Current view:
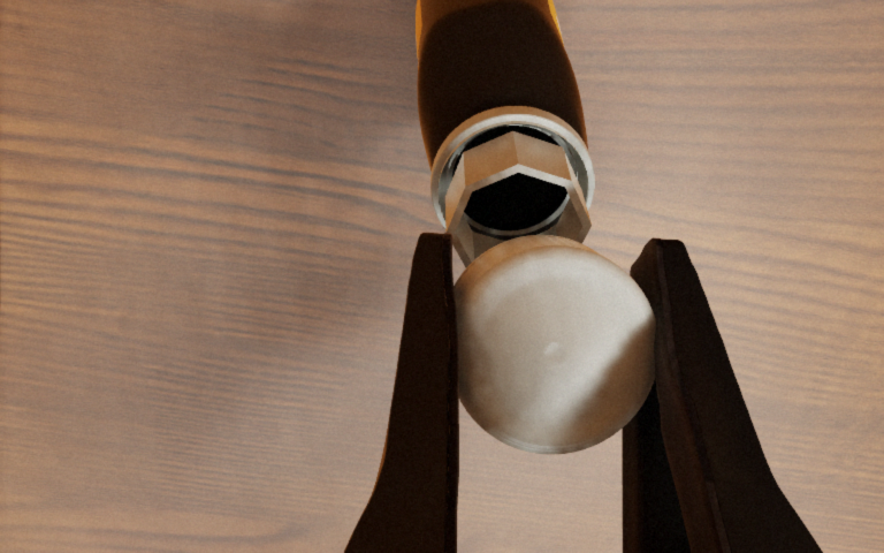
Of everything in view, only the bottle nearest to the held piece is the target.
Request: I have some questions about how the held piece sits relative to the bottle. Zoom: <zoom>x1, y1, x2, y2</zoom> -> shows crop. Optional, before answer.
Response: <zoom>310, 90, 680, 460</zoom>
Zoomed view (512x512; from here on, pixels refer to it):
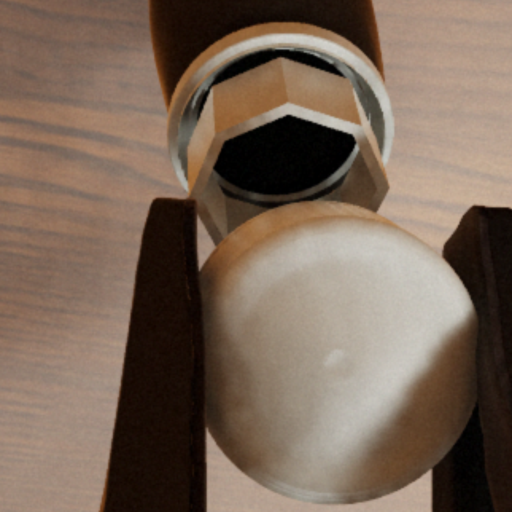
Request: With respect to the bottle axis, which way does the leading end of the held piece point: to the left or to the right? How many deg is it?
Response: left, 6 degrees
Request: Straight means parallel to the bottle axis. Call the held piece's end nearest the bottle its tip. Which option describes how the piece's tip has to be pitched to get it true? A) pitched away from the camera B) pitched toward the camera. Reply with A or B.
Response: B
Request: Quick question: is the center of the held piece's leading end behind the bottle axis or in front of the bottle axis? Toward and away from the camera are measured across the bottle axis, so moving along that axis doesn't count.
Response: behind
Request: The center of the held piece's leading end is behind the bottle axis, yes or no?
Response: yes
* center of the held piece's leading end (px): [316, 335]
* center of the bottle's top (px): [288, 192]
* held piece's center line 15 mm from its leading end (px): [338, 363]
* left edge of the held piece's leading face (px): [183, 358]
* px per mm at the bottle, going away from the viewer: 7.0
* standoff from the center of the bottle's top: 22.2 mm
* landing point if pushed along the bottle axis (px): [299, 225]
